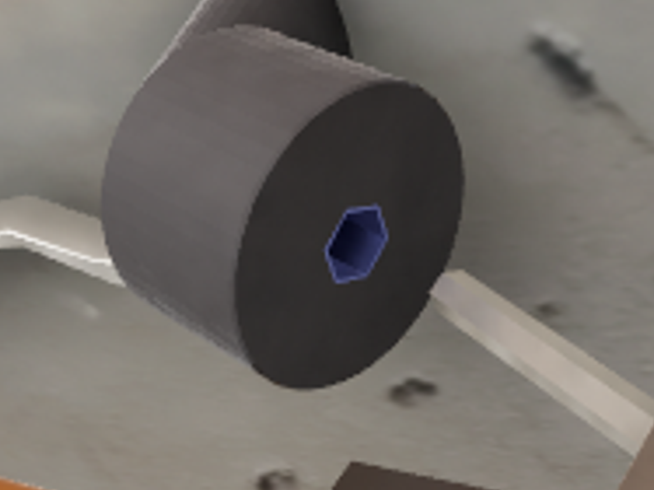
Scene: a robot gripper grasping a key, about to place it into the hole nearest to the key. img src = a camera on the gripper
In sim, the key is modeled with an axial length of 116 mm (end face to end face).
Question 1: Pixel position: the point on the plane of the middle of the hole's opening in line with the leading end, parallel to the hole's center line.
(387, 259)
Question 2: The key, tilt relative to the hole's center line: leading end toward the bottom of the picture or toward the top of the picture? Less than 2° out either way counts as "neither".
up
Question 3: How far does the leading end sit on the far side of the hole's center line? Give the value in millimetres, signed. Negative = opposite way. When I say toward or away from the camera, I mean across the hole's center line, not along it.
9
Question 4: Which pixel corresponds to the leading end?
(448, 290)
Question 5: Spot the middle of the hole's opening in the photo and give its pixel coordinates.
(356, 244)
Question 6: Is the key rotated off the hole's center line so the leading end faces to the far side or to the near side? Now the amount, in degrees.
14° to the far side
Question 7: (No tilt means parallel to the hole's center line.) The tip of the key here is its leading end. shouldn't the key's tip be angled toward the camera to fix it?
yes
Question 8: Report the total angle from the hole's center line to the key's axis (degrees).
15
